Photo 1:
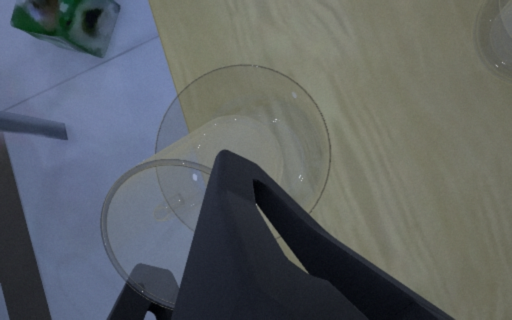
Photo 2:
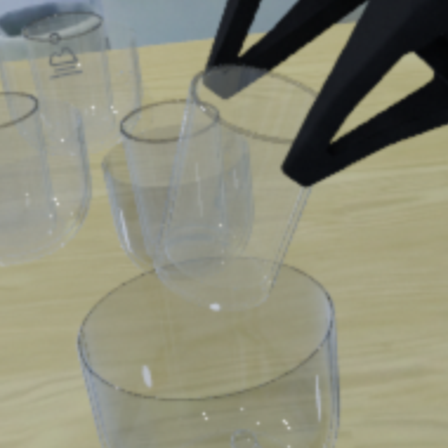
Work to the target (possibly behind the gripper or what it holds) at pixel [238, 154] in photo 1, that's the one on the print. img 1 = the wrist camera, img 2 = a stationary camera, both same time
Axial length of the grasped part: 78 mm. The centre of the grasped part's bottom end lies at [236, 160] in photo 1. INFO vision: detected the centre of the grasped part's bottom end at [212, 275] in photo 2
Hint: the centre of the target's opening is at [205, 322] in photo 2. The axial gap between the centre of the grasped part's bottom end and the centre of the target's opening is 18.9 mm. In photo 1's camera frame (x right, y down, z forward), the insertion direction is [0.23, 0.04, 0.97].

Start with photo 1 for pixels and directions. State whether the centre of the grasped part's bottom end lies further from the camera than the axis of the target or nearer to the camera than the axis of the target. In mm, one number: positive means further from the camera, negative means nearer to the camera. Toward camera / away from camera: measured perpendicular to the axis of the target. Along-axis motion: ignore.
-5.2

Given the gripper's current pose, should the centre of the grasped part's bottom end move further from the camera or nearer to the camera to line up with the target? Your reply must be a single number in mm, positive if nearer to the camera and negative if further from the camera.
-5.2

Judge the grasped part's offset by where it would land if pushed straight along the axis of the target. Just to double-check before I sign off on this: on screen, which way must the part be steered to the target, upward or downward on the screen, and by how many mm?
Upward, 3.0 mm

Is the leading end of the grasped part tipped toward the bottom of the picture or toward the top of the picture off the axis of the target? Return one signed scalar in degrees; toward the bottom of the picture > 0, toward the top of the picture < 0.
-20.5

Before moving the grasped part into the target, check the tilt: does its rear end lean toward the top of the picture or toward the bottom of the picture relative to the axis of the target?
down

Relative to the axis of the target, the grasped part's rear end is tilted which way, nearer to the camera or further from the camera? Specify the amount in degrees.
nearer, 5.8°

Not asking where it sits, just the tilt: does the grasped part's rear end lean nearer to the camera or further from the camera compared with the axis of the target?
nearer

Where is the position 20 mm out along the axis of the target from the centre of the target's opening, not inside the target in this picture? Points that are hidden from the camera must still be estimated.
[227, 152]

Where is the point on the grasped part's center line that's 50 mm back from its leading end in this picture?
[206, 203]

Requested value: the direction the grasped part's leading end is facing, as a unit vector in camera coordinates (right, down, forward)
[0.18, -0.32, 0.93]

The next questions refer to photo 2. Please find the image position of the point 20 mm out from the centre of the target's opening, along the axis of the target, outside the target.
[198, 278]

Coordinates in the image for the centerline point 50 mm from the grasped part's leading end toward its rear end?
[244, 166]

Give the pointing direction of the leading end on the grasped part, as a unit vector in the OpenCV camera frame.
[-0.25, 0.82, 0.52]

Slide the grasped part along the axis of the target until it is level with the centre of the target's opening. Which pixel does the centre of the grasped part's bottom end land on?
[218, 316]

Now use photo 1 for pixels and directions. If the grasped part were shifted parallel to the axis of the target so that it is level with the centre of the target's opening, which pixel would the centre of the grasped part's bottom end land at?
[246, 161]
